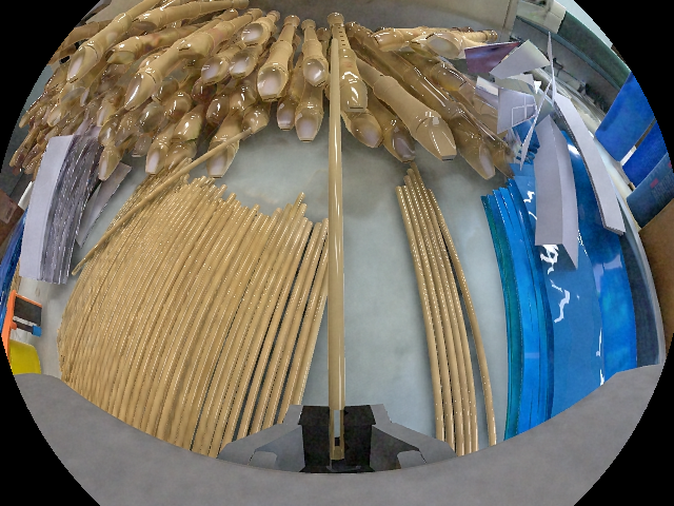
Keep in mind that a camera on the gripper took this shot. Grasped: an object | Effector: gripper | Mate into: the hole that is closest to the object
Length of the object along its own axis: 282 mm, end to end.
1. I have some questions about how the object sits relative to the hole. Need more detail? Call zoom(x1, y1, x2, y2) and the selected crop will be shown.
zoom(290, 370, 400, 480)
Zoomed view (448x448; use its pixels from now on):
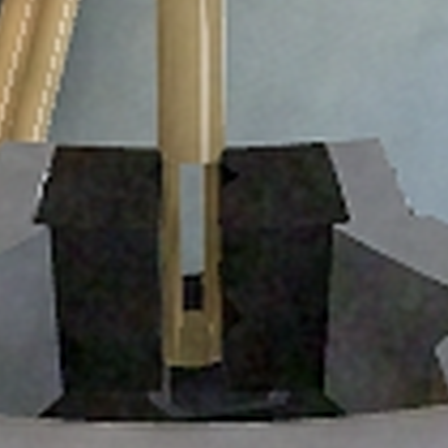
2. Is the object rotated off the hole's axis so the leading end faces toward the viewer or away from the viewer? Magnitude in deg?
Toward, 21.1°
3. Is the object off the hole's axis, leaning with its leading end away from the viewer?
No
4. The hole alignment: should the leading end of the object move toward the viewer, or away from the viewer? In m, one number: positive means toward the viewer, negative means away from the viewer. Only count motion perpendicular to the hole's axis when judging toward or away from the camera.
-0.0004
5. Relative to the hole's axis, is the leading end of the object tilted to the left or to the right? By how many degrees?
Right, 0.3°
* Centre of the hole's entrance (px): (218, 368)
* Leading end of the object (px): (193, 358)
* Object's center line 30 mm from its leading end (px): (190, 70)
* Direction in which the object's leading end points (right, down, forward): [0.01, 0.95, -0.32]
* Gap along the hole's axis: 0.0024 m
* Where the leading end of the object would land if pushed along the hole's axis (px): (193, 372)
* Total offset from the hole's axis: 0.0024 m
